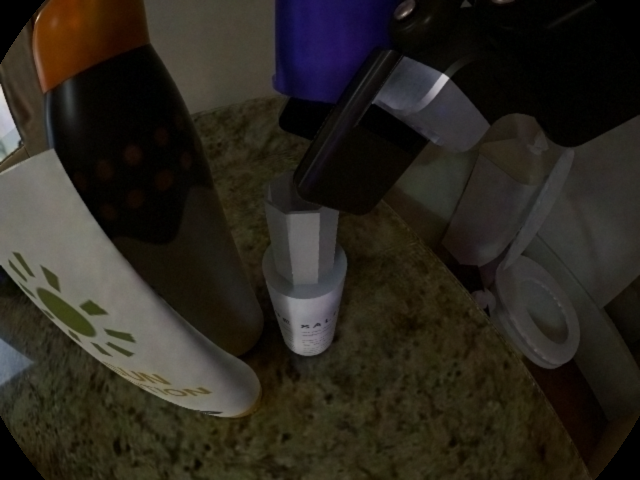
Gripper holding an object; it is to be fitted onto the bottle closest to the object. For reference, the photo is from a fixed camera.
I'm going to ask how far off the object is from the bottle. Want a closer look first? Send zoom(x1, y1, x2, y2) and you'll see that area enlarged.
zoom(130, 0, 490, 360)
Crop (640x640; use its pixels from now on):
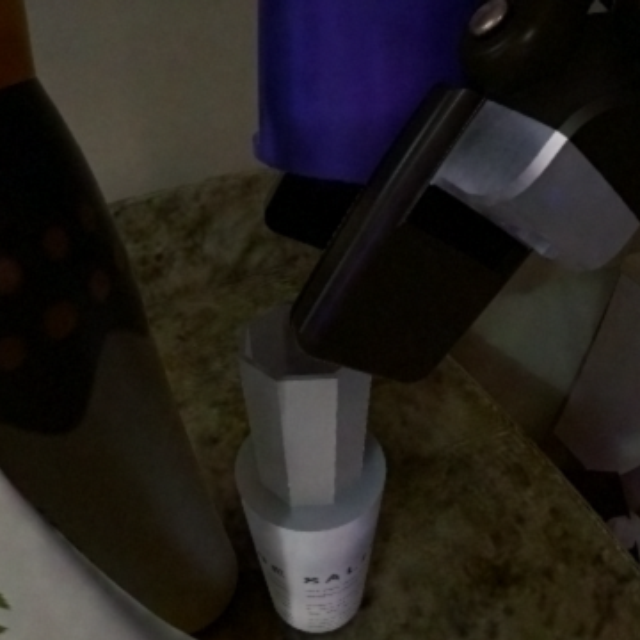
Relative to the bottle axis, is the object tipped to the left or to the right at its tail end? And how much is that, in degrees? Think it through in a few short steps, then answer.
Leading end at x=372, y=151
20 mm back along its center line: x=380, y=23
If it were straight, that would be at x=378, y=23
The difference has a component of 1.9 px to the right
At about 7.47 px/mm, that's 1.9 / 7.47 = 0.3 mm
Its tail end leans asin(0.3 / 20) = 1° that way, so its leading end points to the left
=> Right, 1°
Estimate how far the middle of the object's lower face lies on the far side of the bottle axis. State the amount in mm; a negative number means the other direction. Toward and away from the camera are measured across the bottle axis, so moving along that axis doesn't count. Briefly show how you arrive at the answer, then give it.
Leading end at x=372, y=151, bottle at x=304, y=335
Gap along the axis ≈ 29.5 mm
Pushed straight on, it lands at x=362, y=309
Its miss has a component of 26.9 px further from the camera
Scale that way ≈ 3.28 px/mm
Offset = 26.9 / 3.28 = 8.2 mm
=> 8.2
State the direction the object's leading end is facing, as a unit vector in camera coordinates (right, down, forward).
[-0.03, 0.65, 0.76]
